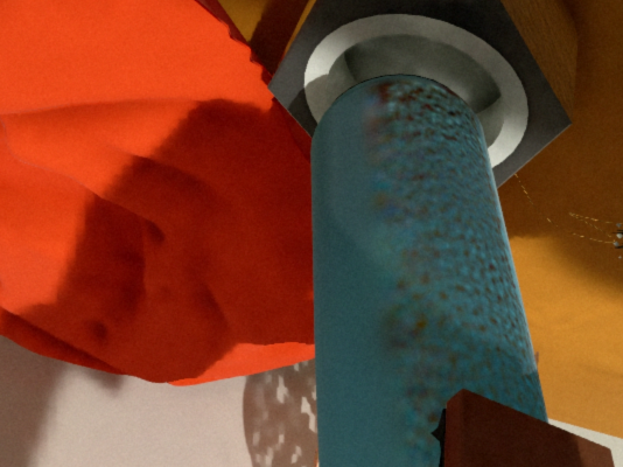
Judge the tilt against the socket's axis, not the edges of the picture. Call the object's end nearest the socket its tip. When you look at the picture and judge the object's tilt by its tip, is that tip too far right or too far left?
The tip is too far left.
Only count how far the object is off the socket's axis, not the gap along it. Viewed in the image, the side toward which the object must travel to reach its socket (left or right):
Right
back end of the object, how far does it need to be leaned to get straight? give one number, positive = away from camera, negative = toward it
+6°
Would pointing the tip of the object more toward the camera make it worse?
No
